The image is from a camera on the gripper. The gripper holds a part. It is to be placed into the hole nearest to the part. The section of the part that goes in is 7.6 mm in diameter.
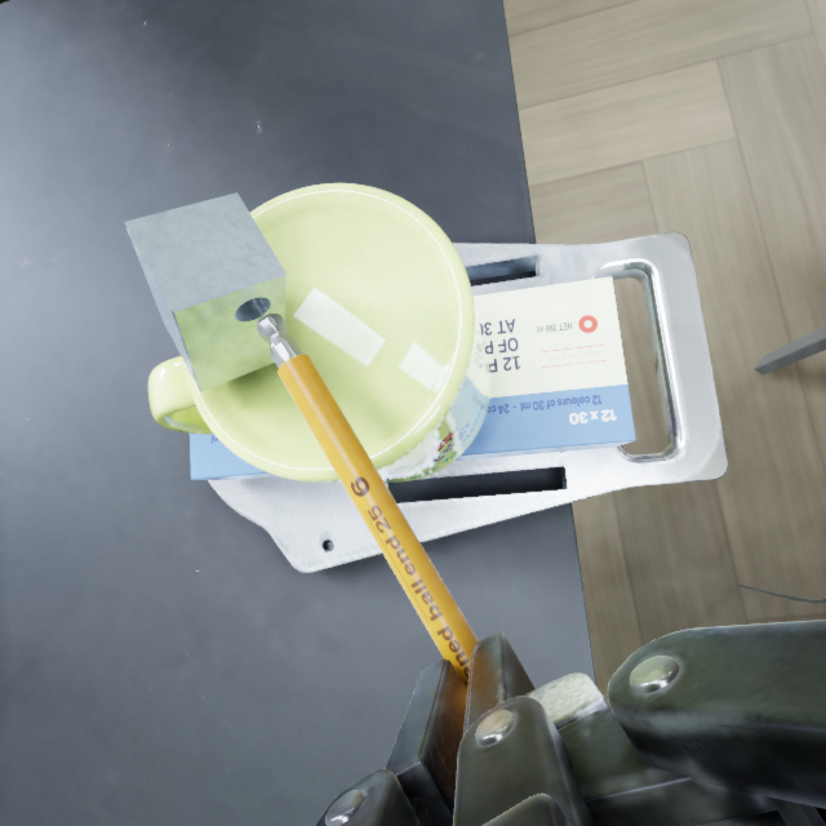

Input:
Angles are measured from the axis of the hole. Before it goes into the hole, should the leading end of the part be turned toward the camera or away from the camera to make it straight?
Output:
away

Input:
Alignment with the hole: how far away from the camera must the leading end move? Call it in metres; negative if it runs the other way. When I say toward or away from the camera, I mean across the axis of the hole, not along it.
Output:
-0.0002

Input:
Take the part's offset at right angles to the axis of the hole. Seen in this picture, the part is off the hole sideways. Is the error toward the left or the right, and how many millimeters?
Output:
Toward the right, 1.5 mm
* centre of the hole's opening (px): (253,309)
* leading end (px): (266,319)
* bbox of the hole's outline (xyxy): [235, 297, 270, 321]
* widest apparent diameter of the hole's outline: 38 px
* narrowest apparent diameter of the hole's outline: 20 px
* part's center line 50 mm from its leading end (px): (383,519)
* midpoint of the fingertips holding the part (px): (489,698)
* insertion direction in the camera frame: [-0.52, -0.83, 0.21]
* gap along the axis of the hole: 0.0034 m
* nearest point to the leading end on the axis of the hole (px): (260,322)
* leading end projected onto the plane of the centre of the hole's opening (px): (259,306)
